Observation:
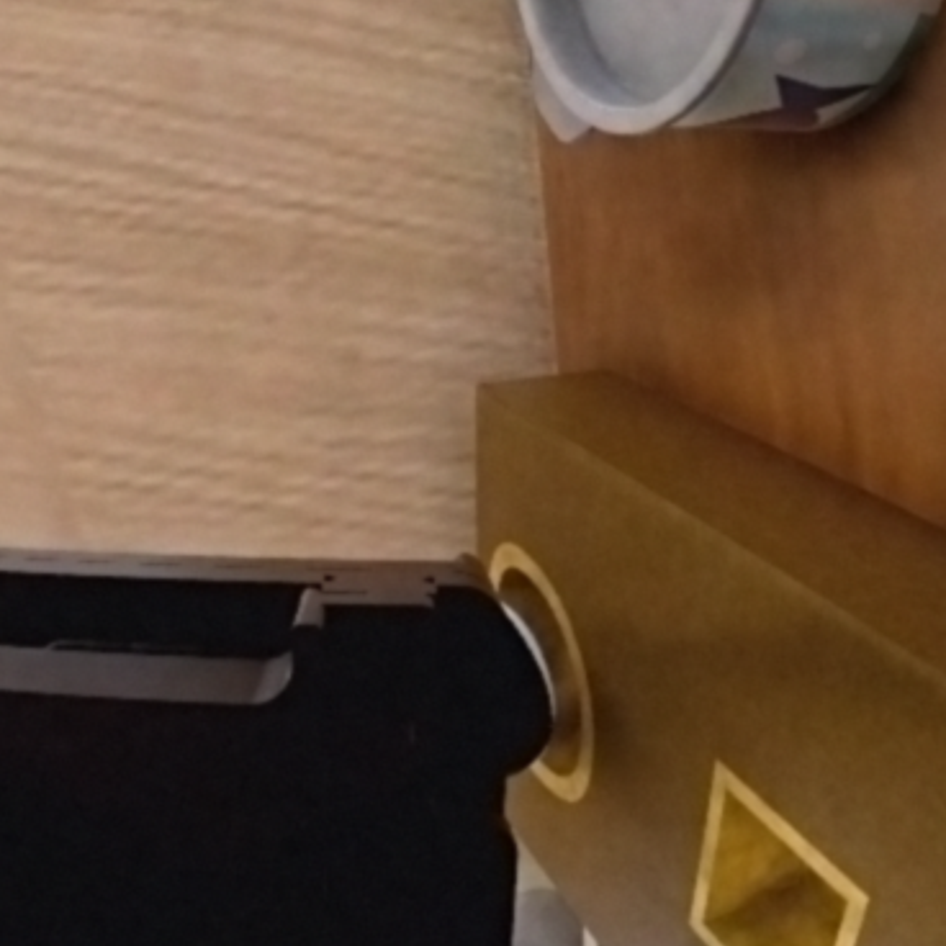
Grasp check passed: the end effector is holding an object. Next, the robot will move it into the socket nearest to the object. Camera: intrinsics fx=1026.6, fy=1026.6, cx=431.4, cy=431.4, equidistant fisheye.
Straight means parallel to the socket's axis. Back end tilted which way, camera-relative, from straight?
Toward the camera.
